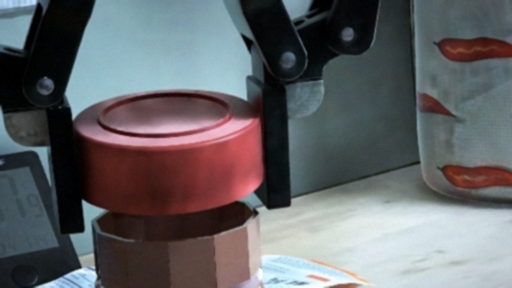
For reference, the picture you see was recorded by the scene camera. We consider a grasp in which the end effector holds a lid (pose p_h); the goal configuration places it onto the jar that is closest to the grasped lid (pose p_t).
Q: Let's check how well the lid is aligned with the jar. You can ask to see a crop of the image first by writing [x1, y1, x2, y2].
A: [30, 8, 310, 288]
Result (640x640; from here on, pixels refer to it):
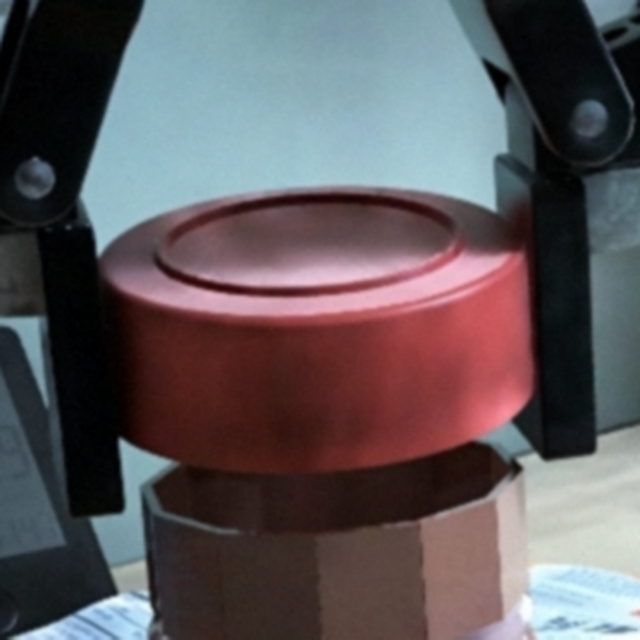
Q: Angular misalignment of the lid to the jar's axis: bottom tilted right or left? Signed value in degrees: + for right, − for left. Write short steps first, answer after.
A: Bottom at x=318, y=390
20 mm back along its center line: x=309, y=243
If it were straight, that would be at x=306, y=239
The difference has a component of 2.6 px right
At about 7.87 px/mm, that's 2.6 / 7.87 = 0.3 mm
Its rear end leans asin(0.3 / 20) = 1° that way, so its bottom points left
=> -1
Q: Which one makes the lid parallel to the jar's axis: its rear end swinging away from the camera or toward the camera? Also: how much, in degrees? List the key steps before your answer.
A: If it were straight, the lid would be seen about 75° from end-on
It's seen about 69° from end-on
Its rear end leans 75 - 69 = 6° toward the camera, so its bottom points away from the camera
=> 6 degrees away
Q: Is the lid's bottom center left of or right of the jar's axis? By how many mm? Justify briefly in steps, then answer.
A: Bottom at x=318, y=390, jar at x=331, y=476
Gap along the axis ≈ 11.7 mm
Pushed straight on, it lands at x=324, y=476
Its miss has a component of 6.9 px left
Scale that way ≈ 7.7 px/mm
Offset = 6.9 / 7.7 = 0.9 mm
=> 0.9 mm left
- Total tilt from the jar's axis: 6 degrees
